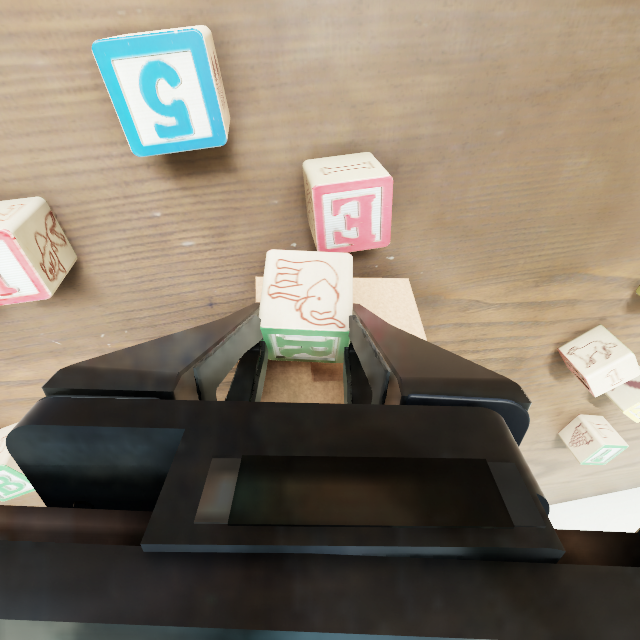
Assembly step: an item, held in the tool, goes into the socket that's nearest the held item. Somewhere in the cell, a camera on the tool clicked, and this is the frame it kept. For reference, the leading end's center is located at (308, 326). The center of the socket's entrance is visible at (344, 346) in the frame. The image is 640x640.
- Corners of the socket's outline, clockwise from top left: (305, 315), (373, 315), (387, 378), (312, 381)
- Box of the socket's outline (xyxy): [305, 315, 387, 381]
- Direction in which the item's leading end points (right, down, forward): [-0.02, 0.43, 0.90]
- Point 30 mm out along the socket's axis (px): (362, 305)
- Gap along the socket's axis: 10 mm
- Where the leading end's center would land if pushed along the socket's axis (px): (305, 338)

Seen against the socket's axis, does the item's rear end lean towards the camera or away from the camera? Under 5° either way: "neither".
Towards

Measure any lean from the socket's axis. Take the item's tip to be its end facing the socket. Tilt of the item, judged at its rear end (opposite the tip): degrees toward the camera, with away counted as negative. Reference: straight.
9°

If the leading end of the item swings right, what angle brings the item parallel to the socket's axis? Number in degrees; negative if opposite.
-5

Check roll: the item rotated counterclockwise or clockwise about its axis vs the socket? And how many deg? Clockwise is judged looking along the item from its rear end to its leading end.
8° clockwise

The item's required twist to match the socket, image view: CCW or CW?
CCW
